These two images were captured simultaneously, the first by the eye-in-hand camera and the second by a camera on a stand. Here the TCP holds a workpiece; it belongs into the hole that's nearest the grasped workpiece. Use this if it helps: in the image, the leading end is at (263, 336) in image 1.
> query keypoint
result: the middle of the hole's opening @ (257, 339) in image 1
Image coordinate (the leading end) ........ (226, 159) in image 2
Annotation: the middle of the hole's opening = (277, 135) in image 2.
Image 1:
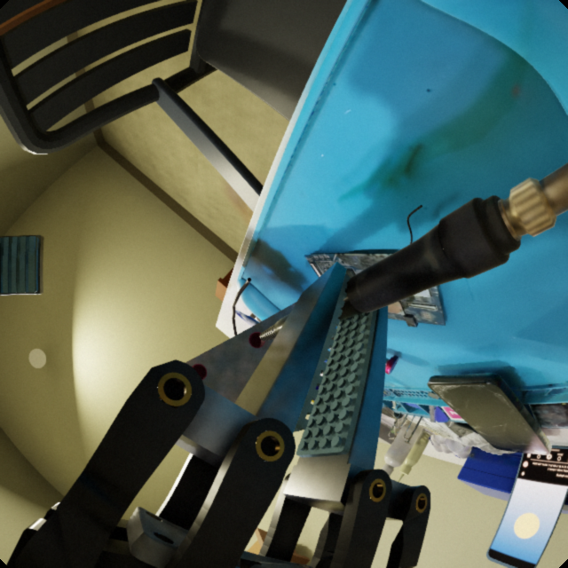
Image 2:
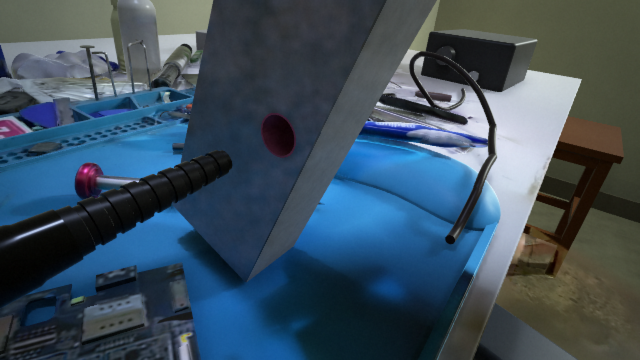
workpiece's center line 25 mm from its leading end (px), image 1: (275, 331)
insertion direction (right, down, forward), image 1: [-0.27, 0.27, 0.92]
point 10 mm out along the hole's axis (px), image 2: (252, 145)
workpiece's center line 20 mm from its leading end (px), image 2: (150, 195)
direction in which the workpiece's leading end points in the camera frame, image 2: [0.63, -0.42, 0.65]
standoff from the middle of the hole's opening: 19 mm
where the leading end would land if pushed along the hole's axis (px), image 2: (276, 139)
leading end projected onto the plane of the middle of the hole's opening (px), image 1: (258, 339)
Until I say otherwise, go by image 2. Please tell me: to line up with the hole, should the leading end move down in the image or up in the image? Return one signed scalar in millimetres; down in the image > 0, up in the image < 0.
-1
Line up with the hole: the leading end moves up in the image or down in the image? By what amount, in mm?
1 mm up
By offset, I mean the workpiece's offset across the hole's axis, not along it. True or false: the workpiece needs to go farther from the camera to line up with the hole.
False
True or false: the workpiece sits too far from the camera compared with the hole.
True
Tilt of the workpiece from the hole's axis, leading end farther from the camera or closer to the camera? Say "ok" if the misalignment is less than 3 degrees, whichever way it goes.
closer
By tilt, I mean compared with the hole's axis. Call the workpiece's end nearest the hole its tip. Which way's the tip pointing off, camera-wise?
Toward the camera.
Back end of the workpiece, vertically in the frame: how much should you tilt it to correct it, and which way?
3°, up
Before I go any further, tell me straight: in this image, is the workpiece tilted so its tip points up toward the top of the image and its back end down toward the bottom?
Yes
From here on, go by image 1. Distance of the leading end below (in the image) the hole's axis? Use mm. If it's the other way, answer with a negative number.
-1
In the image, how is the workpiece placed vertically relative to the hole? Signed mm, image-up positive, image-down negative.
+1 mm
